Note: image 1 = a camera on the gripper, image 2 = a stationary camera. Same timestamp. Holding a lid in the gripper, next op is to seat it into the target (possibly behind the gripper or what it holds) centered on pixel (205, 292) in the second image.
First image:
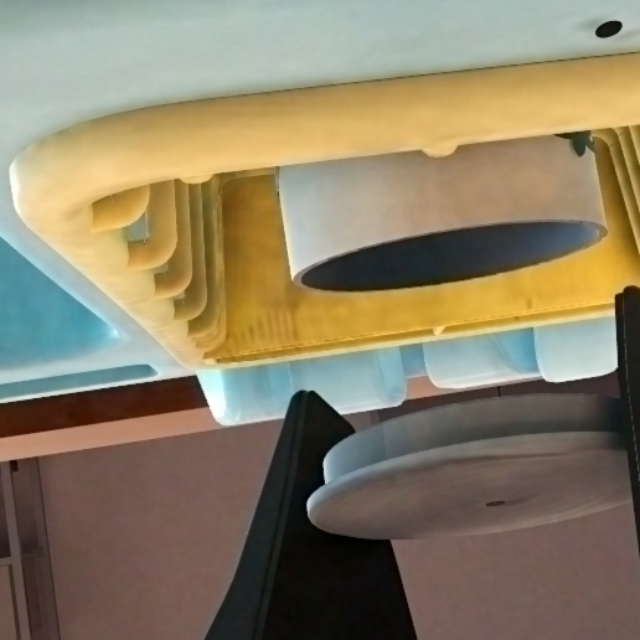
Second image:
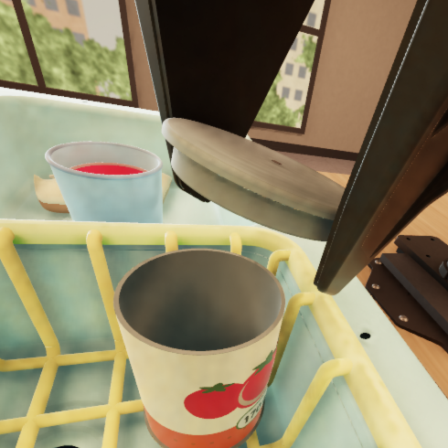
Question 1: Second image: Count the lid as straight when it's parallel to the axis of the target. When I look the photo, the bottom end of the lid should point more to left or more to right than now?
right
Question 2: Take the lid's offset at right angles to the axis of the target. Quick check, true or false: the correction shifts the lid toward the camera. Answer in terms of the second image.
True
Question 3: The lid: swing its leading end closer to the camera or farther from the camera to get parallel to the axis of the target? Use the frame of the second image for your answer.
Farther
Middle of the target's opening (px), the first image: [449, 257]
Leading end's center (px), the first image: [487, 444]
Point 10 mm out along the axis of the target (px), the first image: [461, 327]
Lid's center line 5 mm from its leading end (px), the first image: [492, 483]
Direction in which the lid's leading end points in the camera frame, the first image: [-0.13, -0.94, 0.33]
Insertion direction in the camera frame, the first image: [-0.16, -0.98, 0.10]
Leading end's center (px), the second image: [265, 196]
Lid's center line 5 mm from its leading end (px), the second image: [273, 174]
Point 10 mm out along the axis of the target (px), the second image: [205, 261]
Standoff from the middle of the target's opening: 27 mm
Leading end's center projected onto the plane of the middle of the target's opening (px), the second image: [253, 287]
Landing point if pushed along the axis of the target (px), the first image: [453, 237]
